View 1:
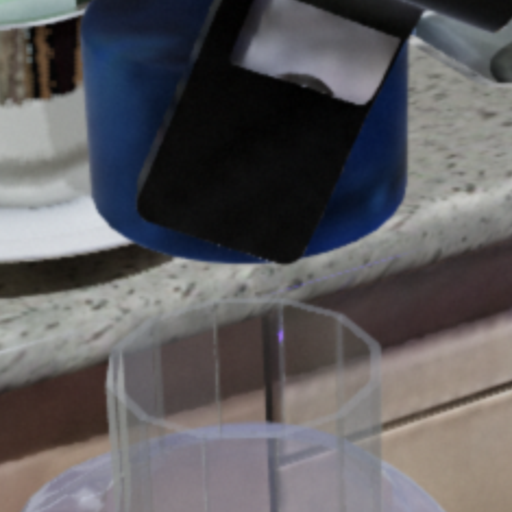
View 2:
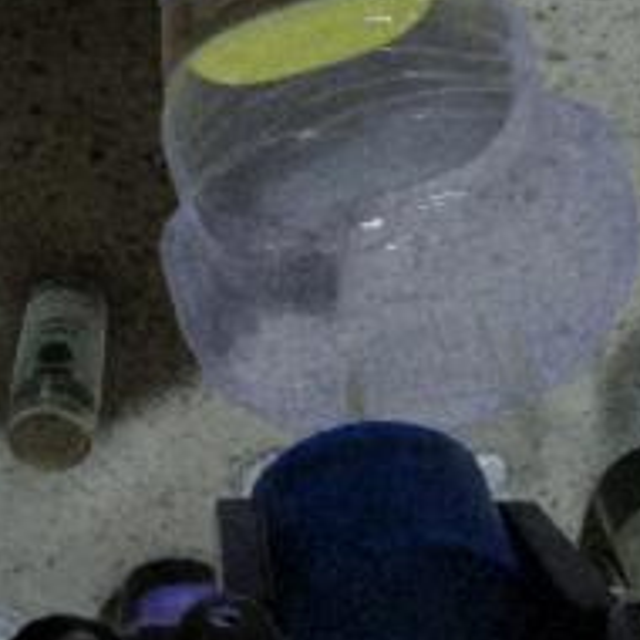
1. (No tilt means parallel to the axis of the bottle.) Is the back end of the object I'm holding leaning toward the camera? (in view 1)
Yes.
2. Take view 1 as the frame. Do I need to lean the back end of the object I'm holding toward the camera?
No.
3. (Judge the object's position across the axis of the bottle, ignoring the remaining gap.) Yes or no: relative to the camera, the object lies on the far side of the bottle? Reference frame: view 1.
Yes
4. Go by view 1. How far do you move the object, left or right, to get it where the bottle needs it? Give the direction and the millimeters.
1.7 mm left
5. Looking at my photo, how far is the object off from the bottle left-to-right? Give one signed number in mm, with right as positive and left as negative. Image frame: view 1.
+1.7 mm
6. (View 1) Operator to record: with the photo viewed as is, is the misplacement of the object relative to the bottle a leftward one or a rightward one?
Rightward
